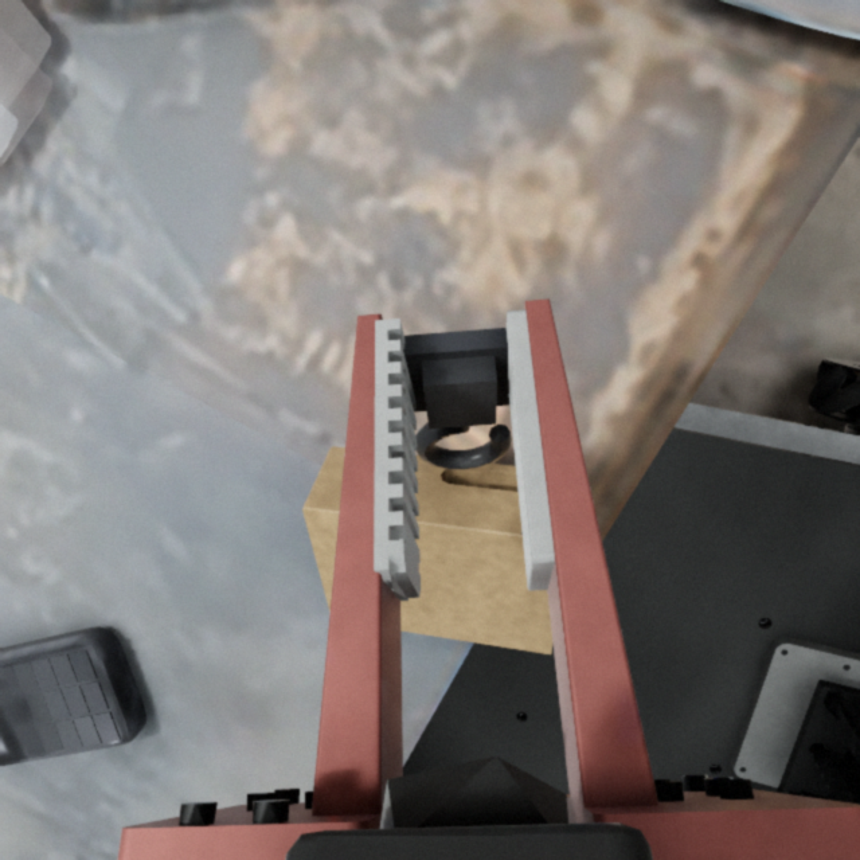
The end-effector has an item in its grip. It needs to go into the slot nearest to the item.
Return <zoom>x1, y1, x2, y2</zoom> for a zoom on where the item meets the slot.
<zoom>260, 210, 610, 560</zoom>
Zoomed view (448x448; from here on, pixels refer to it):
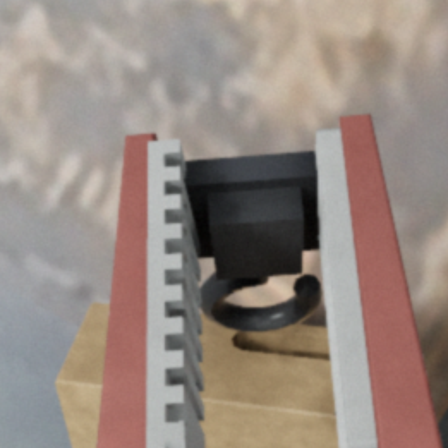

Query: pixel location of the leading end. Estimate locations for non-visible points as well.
(261, 325)

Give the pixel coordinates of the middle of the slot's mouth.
(290, 345)

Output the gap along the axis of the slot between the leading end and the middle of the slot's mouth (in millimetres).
5.2 mm

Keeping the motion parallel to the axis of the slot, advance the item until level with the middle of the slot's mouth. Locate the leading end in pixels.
(261, 346)

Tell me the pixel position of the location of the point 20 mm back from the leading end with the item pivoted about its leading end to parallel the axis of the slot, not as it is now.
(258, 234)

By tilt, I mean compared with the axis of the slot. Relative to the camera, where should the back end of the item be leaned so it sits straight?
Away from the camera

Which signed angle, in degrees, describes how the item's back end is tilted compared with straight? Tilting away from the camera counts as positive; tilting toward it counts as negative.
-19°

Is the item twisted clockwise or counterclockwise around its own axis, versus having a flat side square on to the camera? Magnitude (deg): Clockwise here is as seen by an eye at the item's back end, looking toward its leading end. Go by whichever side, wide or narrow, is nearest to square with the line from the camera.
Counterclockwise, 1°

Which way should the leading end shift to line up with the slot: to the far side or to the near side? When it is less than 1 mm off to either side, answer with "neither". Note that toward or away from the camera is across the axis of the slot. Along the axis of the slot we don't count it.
neither

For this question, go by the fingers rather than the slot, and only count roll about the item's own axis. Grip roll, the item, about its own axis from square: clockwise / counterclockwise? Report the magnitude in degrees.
Counterclockwise, 1°

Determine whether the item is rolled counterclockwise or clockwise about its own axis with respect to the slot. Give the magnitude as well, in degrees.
Counterclockwise, 13°

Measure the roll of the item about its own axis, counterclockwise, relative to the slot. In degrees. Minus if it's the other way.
13

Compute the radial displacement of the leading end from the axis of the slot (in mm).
5.1 mm
